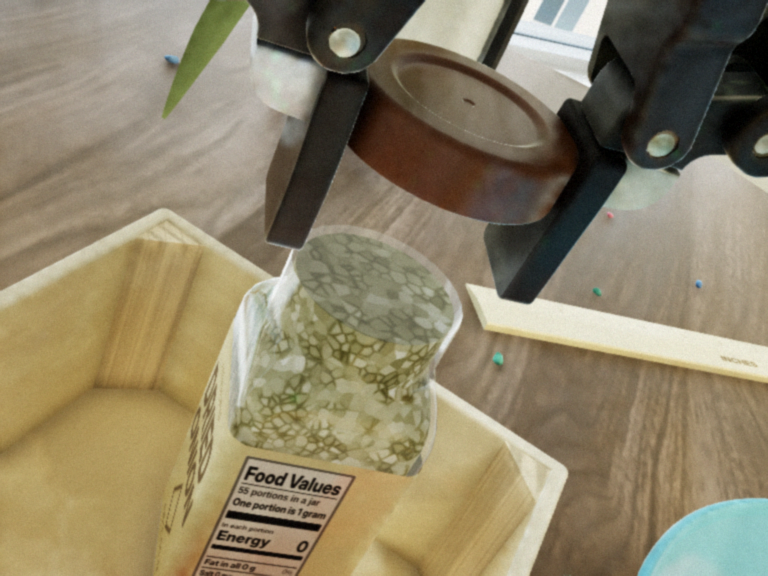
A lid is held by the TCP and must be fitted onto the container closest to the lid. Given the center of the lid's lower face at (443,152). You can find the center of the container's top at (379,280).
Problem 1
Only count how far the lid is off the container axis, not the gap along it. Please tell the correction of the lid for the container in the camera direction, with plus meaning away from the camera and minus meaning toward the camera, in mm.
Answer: -6.1 mm
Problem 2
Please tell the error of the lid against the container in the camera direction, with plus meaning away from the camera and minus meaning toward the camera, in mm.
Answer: +6.1 mm
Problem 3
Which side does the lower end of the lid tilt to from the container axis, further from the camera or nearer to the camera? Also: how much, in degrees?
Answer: 0°
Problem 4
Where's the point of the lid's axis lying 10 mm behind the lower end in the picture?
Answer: (466,106)
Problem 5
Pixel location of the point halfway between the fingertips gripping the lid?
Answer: (396,252)
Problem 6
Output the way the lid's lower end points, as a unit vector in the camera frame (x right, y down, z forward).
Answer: [-0.39, 0.74, 0.55]
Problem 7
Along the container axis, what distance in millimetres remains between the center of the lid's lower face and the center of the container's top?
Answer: 27.8 mm
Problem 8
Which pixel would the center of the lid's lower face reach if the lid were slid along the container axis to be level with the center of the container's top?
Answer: (386,265)
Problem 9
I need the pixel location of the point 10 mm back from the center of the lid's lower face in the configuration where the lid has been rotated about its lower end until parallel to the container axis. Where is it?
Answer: (466,105)
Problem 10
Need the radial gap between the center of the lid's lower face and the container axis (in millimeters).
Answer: 6.1 mm
